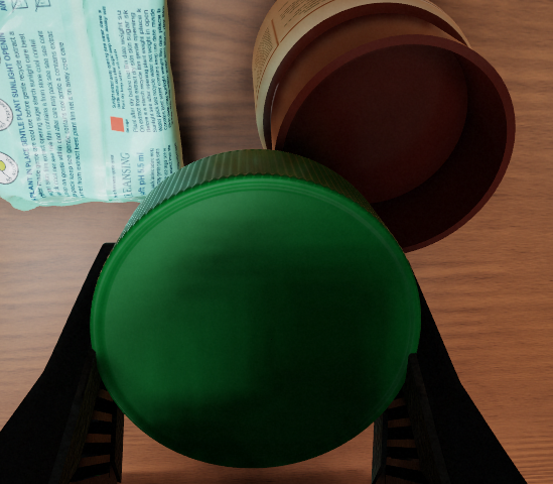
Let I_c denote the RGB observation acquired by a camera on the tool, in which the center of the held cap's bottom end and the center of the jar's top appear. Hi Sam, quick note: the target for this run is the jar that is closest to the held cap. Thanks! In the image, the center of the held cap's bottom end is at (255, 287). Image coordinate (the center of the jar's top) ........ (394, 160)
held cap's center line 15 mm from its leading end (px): (257, 316)
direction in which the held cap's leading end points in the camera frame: [-0.07, -0.34, 0.94]
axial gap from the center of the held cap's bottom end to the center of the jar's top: 15.0 mm
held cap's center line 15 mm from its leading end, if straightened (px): (257, 331)
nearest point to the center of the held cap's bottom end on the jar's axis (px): (411, 192)
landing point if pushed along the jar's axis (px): (254, 250)
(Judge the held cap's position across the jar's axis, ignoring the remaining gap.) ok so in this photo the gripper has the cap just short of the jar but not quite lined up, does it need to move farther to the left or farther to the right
farther to the right
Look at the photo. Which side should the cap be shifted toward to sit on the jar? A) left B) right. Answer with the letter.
B
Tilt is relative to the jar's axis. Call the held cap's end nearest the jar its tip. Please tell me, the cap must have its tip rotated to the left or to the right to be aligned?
To the right.
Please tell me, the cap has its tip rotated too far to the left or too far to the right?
Too far to the left.
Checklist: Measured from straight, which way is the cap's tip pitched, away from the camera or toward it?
The tip is pitched 15° away from the camera.
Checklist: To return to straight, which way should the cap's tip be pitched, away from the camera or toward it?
The tip should be pitched 15° toward the camera.
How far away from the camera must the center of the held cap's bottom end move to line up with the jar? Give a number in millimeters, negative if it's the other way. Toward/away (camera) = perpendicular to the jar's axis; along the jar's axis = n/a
-15.8
